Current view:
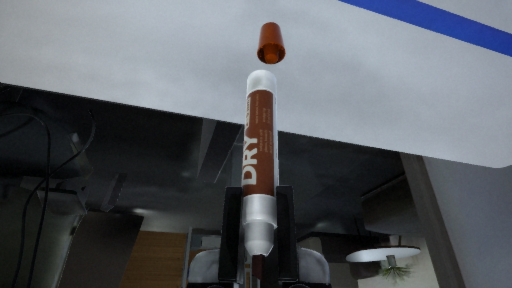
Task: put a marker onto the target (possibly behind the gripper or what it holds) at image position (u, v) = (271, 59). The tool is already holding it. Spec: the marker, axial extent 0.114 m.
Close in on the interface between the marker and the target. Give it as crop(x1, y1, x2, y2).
crop(210, 30, 310, 130)
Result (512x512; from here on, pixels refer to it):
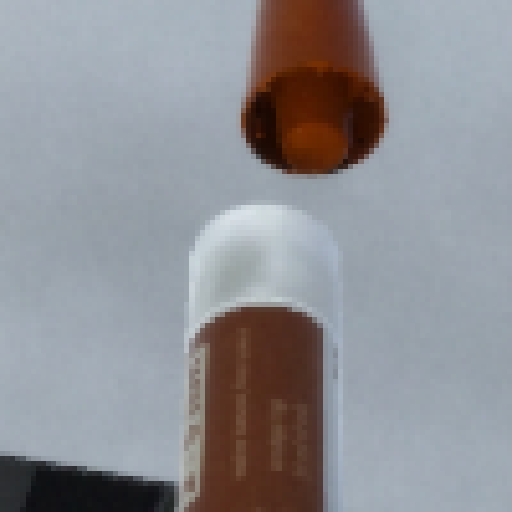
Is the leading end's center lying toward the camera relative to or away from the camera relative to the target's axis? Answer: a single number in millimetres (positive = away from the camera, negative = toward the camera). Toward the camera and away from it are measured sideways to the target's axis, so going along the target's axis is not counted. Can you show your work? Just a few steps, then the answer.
Leading end at (265, 259), target at (315, 151)
Gap along the axis ≈ 20.3 mm
Pushed straight on, it lands at (263, 138)
Its miss has a component of 15.8 px toward the camera
Scale that way ≈ 5.89 px/mm
Offset = 15.8 / 5.89 = 2.7 mm
=> -2.7
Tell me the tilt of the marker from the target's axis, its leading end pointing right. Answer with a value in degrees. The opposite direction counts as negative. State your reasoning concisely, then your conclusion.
Leading end at (265, 259)
30 mm back along its center line: (262, 446)
If it were straight, that would be at (268, 465)
The difference has a component of 5.3 px left
At about 9.15 px/mm, that's 5.3 / 9.15 = 0.6 mm
Its tail end leans asin(0.6 / 30) = 1° that way, so its leading end points right
=> 1
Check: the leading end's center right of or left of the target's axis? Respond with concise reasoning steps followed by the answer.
Leading end at (265, 259), target at (315, 151)
Gap along the axis ≈ 20.3 mm
Pushed straight on, it lands at (263, 138)
Its miss has a component of 51.2 px left
Scale that way ≈ 7.83 px/mm
Offset = 51.2 / 7.83 = 6.5 mm
=> Left
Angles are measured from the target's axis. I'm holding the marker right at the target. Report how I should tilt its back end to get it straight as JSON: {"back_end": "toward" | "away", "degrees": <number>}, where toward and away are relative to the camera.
{"back_end": "away", "degrees": 6}
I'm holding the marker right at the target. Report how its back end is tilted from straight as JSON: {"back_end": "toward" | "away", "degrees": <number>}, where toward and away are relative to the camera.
{"back_end": "toward", "degrees": 6}
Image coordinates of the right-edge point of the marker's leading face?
(339, 257)
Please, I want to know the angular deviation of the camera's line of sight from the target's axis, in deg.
44°
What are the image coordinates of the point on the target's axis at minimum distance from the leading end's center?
(319, 272)
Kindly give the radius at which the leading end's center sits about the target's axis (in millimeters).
7.1 mm
